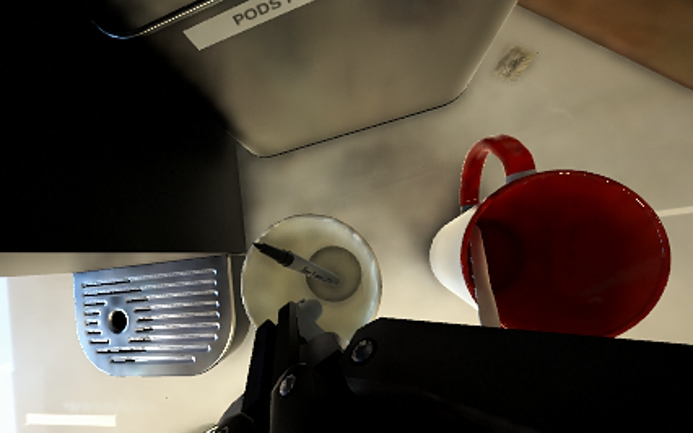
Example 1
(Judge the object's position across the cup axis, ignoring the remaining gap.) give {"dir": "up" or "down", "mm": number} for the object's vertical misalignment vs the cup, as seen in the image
{"dir": "down", "mm": 11.4}
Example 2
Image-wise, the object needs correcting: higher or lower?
Higher
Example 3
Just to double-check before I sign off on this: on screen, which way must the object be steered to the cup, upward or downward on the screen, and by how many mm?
Upward, 11.4 mm
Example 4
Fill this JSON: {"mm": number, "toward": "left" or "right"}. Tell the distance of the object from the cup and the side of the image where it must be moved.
{"mm": 6.7, "toward": "left"}
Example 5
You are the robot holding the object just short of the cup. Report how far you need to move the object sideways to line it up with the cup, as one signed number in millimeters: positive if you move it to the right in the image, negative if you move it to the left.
-6.7 mm
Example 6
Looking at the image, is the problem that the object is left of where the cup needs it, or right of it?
It's right of it.
